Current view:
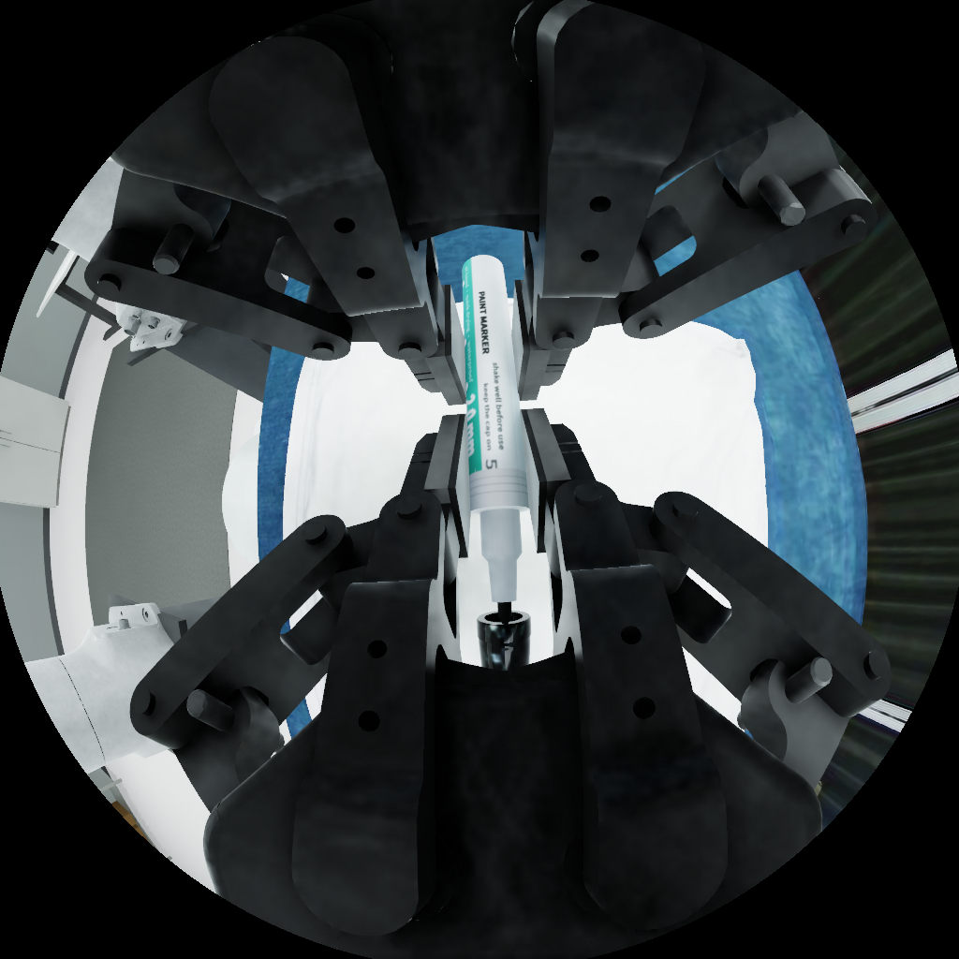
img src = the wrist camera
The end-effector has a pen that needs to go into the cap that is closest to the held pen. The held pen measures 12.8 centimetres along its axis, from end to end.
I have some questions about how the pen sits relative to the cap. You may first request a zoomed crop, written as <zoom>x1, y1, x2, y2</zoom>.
<zoom>430, 510, 600, 680</zoom>
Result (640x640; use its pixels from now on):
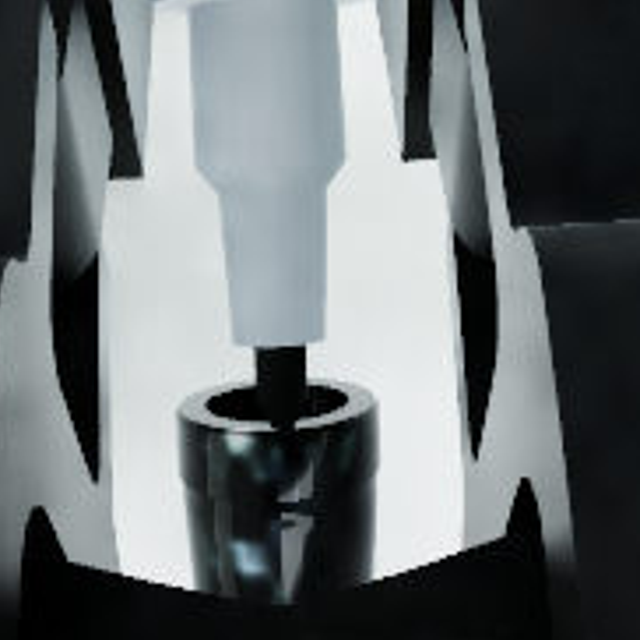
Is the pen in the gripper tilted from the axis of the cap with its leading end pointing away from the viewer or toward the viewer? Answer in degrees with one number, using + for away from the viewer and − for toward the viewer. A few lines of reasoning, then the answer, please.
If it were straight, the pen would be seen about 73° from end-on
It's seen about 79° from end-on
Its tail end leans 79 - 73 = 6° away from the viewer, so its leading end points toward the viewer
Answer: -6
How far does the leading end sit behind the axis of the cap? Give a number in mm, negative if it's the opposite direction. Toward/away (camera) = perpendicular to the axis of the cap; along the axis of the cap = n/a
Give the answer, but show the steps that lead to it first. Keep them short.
Leading end at (283, 429), cap at (276, 402)
Gap along the axis ≈ 0.6 mm
Pushed straight in, it lands at (283, 437)
Its miss has a component of 35.5 px toward the viewer
Scale that way ≈ 3.66 px/mm
Offset = 35.5 / 3.66 = 9.7 mm
Answer: -9.7
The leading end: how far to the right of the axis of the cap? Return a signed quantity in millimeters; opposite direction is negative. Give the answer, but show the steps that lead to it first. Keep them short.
Leading end at (283, 429), cap at (276, 402)
Gap along the axis ≈ 0.6 mm
Pushed straight in, it lands at (283, 437)
Its miss has a component of 5.4 px to the right
Scale that way ≈ 13.09 px/mm
Offset = 5.4 / 13.09 = 0.4 mm
Answer: 0.4
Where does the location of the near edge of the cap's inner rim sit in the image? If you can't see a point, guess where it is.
(277, 422)
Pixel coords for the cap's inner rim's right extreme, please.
(349, 397)
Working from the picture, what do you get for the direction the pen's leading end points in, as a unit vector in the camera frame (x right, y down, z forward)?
[0.05, 0.97, -0.24]
